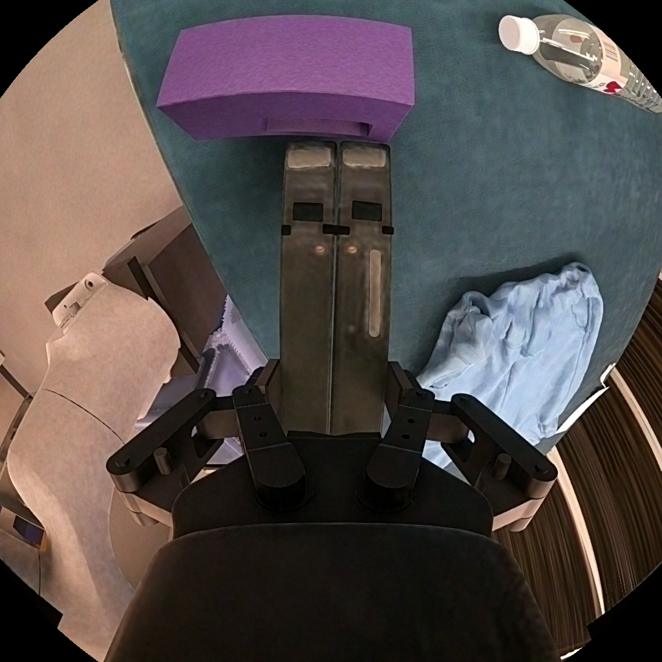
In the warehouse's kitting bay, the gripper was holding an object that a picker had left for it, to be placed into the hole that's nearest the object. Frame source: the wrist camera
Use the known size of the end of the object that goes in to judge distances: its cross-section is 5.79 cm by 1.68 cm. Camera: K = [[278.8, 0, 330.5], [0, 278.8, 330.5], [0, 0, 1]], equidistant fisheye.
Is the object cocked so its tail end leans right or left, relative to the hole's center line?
Right
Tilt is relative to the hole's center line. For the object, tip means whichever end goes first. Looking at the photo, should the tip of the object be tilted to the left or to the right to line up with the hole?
To the right.
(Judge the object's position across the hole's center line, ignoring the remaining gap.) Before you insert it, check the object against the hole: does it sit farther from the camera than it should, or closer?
Farther
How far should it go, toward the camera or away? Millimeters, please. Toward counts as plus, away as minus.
+15.1 mm
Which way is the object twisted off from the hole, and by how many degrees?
Counterclockwise, 4°
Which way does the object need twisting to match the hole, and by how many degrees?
Clockwise, 4°
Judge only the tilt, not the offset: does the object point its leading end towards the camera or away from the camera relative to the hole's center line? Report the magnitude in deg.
Away, 7°
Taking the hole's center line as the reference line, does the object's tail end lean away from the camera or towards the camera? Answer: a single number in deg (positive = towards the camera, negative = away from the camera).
7
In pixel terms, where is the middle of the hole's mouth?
(314, 125)
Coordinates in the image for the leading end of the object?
(338, 145)
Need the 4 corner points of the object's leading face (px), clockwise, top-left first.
(286, 139), (389, 143), (385, 154), (290, 151)
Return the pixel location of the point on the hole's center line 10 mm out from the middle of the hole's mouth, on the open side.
(313, 141)
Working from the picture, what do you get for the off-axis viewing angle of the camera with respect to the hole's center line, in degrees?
63°
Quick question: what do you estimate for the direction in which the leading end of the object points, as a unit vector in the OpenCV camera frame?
[0.03, -0.99, -0.15]
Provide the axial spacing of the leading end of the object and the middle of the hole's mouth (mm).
5.1 mm
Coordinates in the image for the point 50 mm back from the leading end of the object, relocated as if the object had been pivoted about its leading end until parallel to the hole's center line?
(332, 228)
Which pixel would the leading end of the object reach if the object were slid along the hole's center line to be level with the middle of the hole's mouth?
(338, 138)
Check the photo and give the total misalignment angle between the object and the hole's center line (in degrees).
7°
